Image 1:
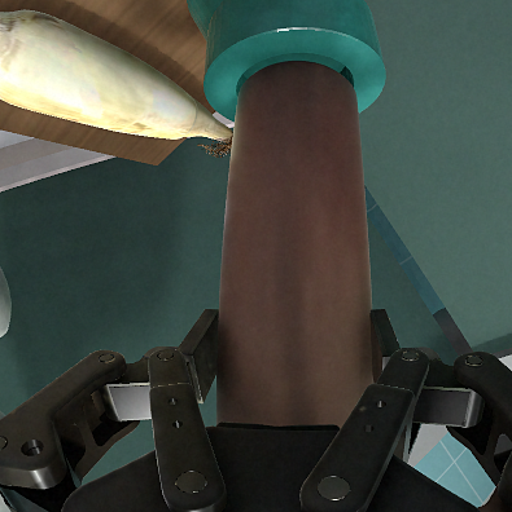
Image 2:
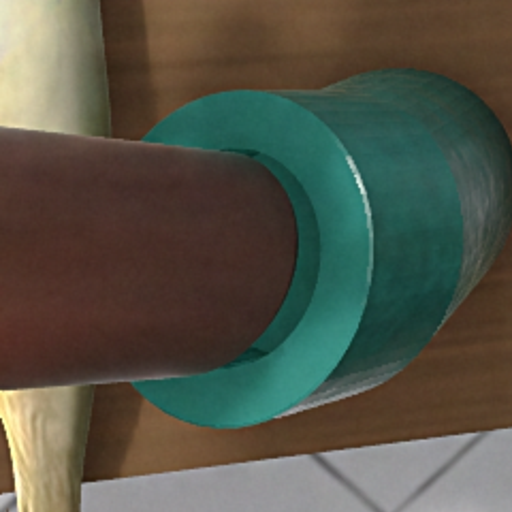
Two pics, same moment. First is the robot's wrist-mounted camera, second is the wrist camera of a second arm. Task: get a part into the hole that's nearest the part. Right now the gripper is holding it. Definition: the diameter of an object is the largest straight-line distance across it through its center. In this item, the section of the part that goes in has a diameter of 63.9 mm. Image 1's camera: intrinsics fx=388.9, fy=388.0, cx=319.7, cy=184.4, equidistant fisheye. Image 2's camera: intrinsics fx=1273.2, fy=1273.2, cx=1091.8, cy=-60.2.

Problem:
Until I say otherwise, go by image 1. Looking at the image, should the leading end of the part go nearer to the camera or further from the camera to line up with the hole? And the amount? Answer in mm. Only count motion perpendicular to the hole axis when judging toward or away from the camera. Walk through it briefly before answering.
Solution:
Image 1: leading end at (297, 99), hole at (295, 90)
Image 2: leading end at (212, 261), hole at (228, 256)
Let g be the gap along the axis, d the offset away from image 1's camera, and s the offset to the right in image 1
s ≈ 0.7 mm
In image 1 it looks 5.1 mm out along the axis: 0.83 g + 0.56 d = 5.1
In image 2 it looks 0.7 mm across the axis (down is positive): 0.87 d + 0.5 s = 0.7
Solving: g = 5.9 mm, d = 0.4 mm
=> 0.4 mm nearer

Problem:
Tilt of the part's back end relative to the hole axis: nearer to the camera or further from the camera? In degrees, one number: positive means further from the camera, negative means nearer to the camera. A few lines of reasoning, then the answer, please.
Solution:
Leading end at (297, 99)
50 mm back along its center line: (296, 181)
If it were straight, that would be at (304, 186)
The difference has a component of 4.2 px nearer to the camera
At about 0.71 px/mm, that's 4.2 / 0.71 = 5.9 mm
Its back end leans asin(5.9 / 50) = 7° that way, so its leading end points further from the camera
=> -7

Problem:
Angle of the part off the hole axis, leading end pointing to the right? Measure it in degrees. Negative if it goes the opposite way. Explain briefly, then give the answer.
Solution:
Leading end at (297, 99)
50 mm back along its center line: (296, 181)
If it were straight, that would be at (304, 186)
The difference has a component of 7.9 px to the left
At about 2.08 px/mm, that's 7.9 / 2.08 = 3.8 mm
Its back end leans asin(3.8 / 50) = 4° that way, so its leading end points to the right
=> 4

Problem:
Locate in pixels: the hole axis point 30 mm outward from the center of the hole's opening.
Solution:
(299, 138)

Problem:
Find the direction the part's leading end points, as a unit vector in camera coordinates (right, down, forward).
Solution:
[-0.02, -0.90, 0.44]

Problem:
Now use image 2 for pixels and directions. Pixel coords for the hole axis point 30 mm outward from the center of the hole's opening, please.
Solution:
(134, 270)

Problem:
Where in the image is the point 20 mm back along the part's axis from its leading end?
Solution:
(149, 260)

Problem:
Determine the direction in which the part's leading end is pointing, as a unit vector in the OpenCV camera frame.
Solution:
[0.23, 0.25, 0.94]

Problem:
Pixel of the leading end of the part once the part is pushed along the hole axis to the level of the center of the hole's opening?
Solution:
(229, 259)

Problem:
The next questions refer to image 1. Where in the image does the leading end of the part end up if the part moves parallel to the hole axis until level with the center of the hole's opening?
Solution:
(296, 90)

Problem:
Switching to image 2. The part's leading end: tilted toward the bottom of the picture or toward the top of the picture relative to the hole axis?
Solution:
down

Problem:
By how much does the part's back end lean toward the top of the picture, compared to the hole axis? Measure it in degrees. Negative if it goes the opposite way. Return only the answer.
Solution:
8
